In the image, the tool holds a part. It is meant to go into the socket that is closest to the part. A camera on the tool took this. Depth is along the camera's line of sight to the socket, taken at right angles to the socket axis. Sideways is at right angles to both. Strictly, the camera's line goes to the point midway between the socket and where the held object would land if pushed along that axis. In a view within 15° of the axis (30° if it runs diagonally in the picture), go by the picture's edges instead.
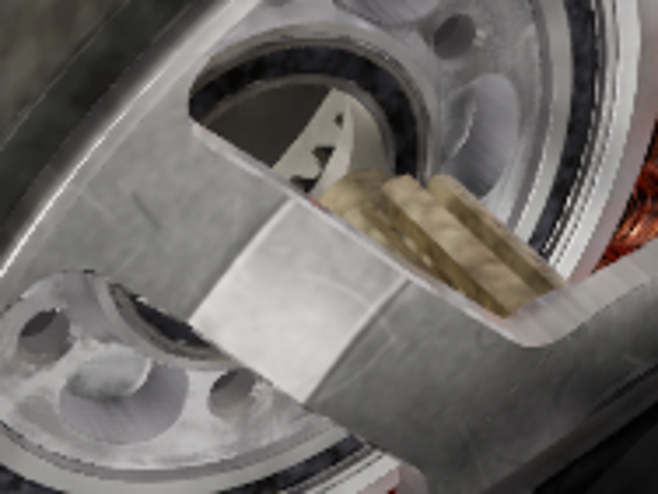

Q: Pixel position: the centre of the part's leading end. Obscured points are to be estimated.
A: x=355, y=212
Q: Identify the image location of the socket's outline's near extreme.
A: x=202, y=131
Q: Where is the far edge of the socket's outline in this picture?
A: x=338, y=267
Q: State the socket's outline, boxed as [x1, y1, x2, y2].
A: [154, 84, 385, 314]
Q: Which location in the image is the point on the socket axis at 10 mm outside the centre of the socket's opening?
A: x=362, y=295
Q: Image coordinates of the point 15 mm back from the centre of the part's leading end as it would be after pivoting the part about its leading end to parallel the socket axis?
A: x=501, y=358
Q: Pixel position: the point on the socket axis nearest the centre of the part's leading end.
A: x=290, y=220
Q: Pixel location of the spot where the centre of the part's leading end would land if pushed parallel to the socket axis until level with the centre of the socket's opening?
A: x=338, y=195
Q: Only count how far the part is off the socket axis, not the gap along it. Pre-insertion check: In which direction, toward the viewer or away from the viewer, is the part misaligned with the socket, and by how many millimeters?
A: Away from the viewer, 3.3 mm
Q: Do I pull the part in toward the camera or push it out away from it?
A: Pull it in toward the camera, 3.3 mm.
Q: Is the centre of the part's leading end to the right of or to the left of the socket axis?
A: right
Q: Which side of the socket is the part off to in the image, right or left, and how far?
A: Right, 2.9 mm
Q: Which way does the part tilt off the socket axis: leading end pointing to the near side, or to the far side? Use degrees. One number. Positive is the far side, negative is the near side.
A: -0.8
